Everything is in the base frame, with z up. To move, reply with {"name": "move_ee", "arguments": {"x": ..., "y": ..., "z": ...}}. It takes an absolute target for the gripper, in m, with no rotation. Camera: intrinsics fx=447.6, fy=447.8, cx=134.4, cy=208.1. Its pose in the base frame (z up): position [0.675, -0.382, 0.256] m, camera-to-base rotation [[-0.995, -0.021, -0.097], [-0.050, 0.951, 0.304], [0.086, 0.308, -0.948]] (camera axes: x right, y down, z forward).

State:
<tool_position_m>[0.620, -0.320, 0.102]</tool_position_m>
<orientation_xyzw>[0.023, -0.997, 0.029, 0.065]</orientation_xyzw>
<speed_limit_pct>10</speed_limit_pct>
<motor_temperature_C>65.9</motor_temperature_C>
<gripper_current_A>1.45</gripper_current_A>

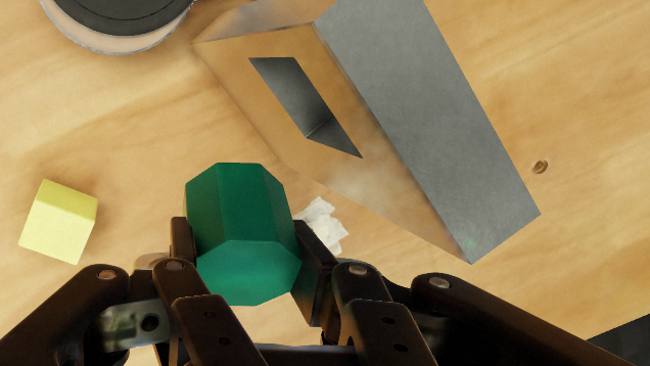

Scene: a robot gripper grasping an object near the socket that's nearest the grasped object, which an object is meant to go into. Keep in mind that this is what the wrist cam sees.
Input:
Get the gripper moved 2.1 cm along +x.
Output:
{"name": "move_ee", "arguments": {"x": 0.641, "y": -0.320, "z": 0.102}}
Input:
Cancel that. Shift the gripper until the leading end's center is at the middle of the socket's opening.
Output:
{"name": "move_ee", "arguments": {"x": 0.613, "y": -0.355, "z": 0.088}}
